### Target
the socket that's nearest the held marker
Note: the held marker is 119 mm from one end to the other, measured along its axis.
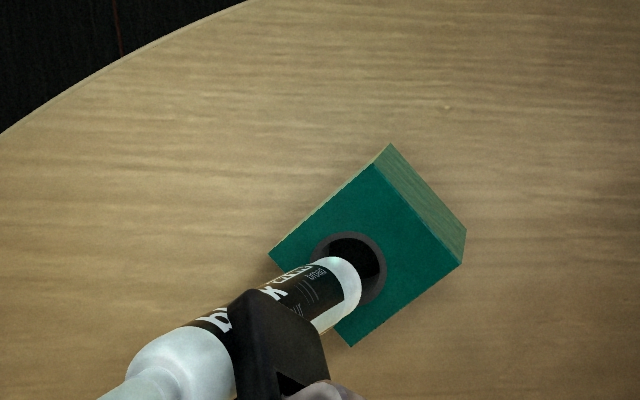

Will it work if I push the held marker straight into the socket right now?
Not yet. Swing the held marker's rear end 5.6° to the right and 9.2° toward the bottom of the picture, pivoting on its leading end. Move the held marker 2 mm to the right and 2 mm toward the top of the picture. Then push it straight in.
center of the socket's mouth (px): [346, 268]
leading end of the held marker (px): [331, 286]
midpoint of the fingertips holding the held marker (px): [234, 341]
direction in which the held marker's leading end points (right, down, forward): [0.33, -0.07, 0.94]
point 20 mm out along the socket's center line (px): [331, 292]
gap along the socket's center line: 10 mm
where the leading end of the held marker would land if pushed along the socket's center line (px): [338, 275]
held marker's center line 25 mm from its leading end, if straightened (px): [310, 321]
